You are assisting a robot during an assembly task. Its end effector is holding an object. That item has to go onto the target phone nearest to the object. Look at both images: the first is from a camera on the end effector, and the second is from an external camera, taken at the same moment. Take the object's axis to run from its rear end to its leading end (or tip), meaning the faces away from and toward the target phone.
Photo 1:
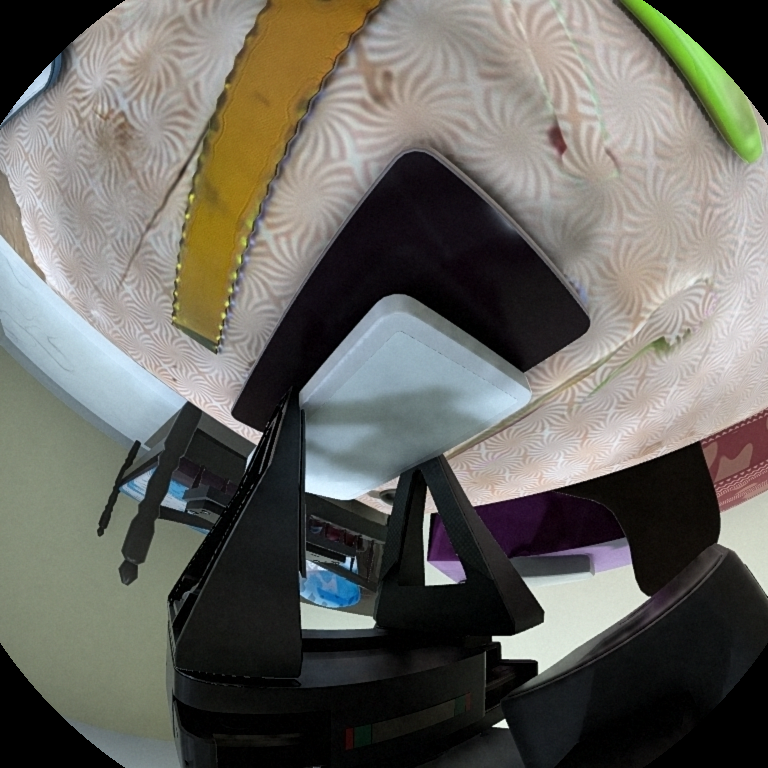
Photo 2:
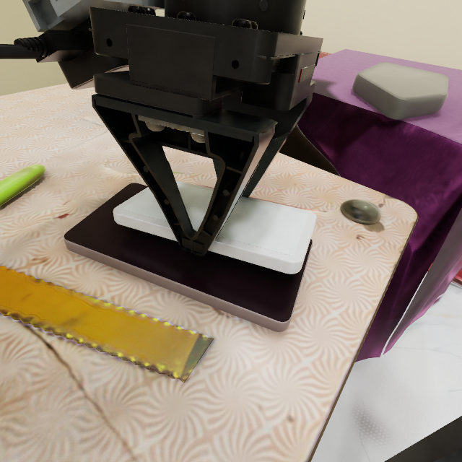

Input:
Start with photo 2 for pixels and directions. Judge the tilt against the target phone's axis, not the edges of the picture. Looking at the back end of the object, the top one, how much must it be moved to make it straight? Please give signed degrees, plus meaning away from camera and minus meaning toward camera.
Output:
-9°

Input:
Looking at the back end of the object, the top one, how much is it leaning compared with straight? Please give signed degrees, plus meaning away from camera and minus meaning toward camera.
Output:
+9°

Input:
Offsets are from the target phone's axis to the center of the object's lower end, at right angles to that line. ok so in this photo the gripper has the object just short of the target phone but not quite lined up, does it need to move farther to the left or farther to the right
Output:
farther to the left

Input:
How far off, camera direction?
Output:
2.5 mm too far from the camera.
